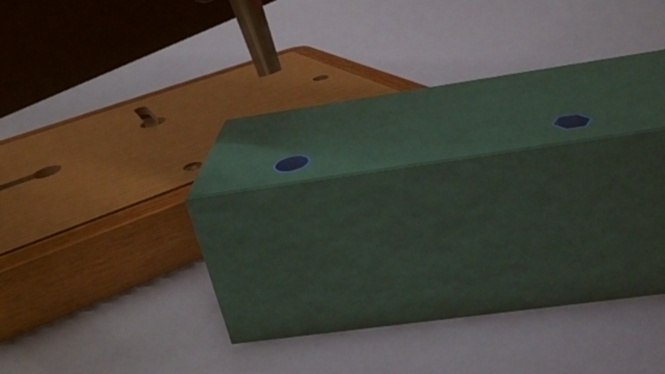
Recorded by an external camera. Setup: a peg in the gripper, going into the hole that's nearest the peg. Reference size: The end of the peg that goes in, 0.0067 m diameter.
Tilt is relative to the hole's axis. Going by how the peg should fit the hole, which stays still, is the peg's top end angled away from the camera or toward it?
The top end is angled 11 degrees away from the camera.
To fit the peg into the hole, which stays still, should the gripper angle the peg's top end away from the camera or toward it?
Angle the top end 11 degrees toward the camera.
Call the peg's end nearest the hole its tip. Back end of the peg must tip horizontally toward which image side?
Right
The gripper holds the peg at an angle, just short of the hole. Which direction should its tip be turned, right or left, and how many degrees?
Left, 6 degrees
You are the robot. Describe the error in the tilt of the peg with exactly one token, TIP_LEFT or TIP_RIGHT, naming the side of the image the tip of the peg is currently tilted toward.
TIP_RIGHT
